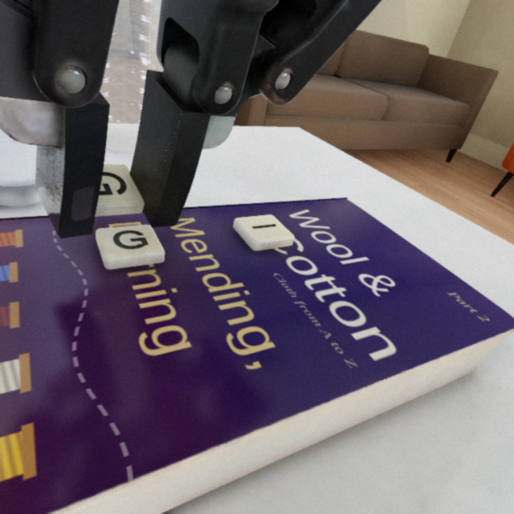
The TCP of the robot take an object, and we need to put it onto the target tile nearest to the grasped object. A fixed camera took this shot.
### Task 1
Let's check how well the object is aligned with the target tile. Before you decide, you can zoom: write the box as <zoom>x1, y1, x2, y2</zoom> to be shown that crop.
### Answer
<zoom>0, 140, 190, 330</zoom>
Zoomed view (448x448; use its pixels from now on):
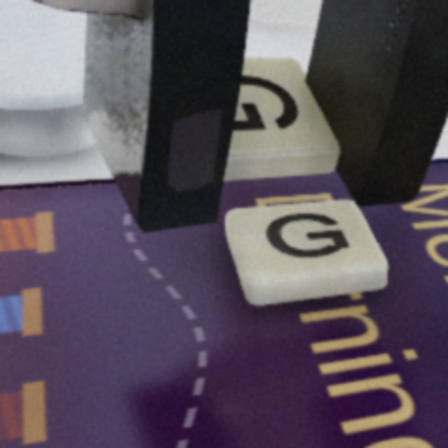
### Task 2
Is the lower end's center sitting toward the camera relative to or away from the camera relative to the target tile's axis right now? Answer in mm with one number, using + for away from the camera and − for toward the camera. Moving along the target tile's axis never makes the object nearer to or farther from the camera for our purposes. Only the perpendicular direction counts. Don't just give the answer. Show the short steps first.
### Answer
Lower end at [245, 127], target tile at [305, 235]
Gap along the axis ≈ 15.2 mm
Pushed straight on, it lands at [249, 223]
Its miss has a component of 11.7 px away from the camera
Scale that way ≈ 3.74 px/mm
Offset = 11.7 / 3.74 = 3.1 mm
Final answer: 3.1
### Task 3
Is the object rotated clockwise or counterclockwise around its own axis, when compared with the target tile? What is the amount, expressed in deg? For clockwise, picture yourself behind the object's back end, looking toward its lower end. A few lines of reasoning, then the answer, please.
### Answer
Across its lower end, its midline runs from [168, 129] to [316, 124]
Matched to the target tile, that would run from [166, 122] to [318, 131]
So it's rolled about 8° counterclockwise
Final answer: counterclockwise, 8°
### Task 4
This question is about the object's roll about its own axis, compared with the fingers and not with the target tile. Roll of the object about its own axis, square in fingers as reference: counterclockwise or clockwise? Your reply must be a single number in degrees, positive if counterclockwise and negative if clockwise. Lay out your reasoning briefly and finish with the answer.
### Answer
Across its lower end, its midline runs from [168, 129] to [316, 124]
Square in the fingers, that would run from [168, 131] to [315, 123]
So it's rolled about 2° clockwise
Final answer: -2
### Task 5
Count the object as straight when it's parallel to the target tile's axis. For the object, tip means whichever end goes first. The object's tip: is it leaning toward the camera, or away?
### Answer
away
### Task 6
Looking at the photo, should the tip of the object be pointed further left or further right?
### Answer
It should be pointed further right.
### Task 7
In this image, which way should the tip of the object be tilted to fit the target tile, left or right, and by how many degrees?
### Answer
Right, 10 degrees
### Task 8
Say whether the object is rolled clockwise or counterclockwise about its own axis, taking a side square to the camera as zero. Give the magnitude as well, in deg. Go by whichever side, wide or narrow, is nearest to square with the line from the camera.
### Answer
counterclockwise, 24°
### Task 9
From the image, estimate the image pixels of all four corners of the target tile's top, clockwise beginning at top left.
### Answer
[222, 206], [355, 195], [392, 264], [246, 282]
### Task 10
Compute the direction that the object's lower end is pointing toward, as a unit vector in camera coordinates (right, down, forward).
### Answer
[-0.42, 0.62, 0.66]
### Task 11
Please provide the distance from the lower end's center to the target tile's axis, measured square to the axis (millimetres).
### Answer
8.1 mm
